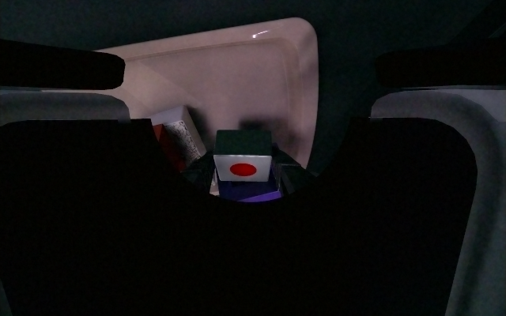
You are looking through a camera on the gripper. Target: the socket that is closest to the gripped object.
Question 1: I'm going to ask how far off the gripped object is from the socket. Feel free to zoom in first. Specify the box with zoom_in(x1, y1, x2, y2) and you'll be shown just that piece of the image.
zoom_in(190, 110, 310, 230)
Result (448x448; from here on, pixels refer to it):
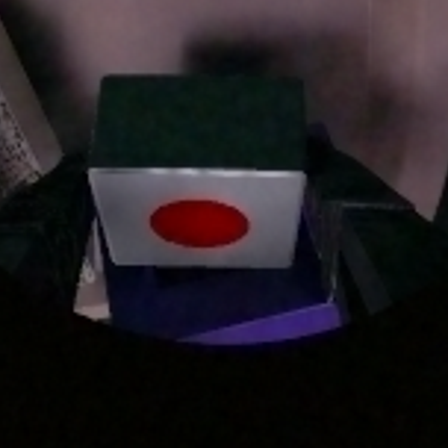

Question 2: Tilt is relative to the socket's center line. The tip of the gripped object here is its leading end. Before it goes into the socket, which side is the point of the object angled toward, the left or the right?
It's angled toward the left.

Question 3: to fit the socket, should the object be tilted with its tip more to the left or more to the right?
right

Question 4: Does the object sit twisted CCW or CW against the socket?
It sits twisted 14° CW.

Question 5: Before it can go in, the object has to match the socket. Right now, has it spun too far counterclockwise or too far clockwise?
clockwise

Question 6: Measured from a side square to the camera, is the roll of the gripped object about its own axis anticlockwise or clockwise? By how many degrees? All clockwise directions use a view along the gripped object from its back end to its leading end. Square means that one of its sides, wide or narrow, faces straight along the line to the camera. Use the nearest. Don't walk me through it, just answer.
clockwise, 7°

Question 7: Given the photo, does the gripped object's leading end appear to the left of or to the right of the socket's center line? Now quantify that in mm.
left, 5.0 mm

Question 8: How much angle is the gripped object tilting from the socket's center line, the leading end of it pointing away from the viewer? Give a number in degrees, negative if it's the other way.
0
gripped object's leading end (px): x=204, y=225
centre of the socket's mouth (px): x=228, y=224
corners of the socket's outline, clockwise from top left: x=133, y=202, x=302, y=163, x=329, y=247, x=149, y=291
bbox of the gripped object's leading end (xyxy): [112, 183, 292, 269]
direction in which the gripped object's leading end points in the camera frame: [0.01, 0.55, 0.84]
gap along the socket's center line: 1.3 mm
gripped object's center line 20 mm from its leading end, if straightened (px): x=192, y=174
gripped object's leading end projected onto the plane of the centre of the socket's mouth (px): x=205, y=228
